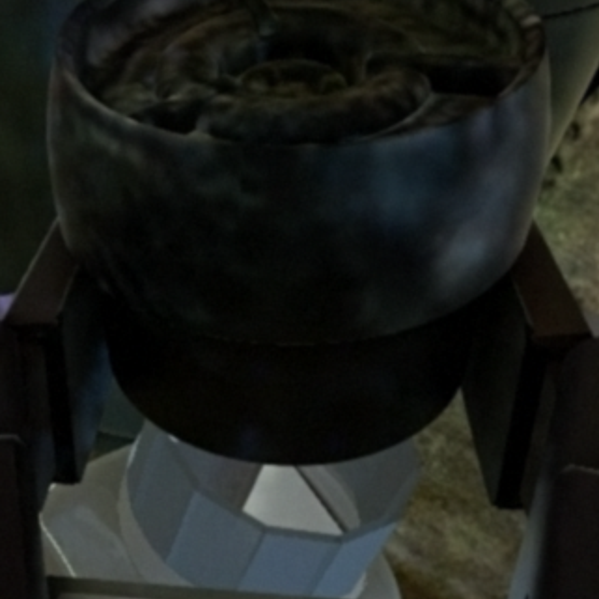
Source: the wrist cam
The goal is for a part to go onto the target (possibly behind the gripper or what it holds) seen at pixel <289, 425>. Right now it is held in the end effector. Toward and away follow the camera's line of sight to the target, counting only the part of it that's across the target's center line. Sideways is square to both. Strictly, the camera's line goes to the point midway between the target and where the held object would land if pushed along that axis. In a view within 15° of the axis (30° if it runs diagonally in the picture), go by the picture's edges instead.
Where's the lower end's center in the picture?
[282, 334]
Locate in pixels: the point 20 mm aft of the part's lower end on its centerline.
[287, 208]
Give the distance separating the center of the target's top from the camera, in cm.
13.5 cm
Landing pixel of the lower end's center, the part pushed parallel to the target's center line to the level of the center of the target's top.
[243, 425]
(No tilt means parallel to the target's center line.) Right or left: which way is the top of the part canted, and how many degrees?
Left, 15 degrees
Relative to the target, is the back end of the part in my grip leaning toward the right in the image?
No
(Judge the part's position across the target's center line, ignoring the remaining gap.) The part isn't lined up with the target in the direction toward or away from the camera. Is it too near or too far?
Too near
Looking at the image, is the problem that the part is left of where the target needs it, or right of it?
It's left of it.
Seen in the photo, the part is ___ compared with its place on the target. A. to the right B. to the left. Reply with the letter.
B
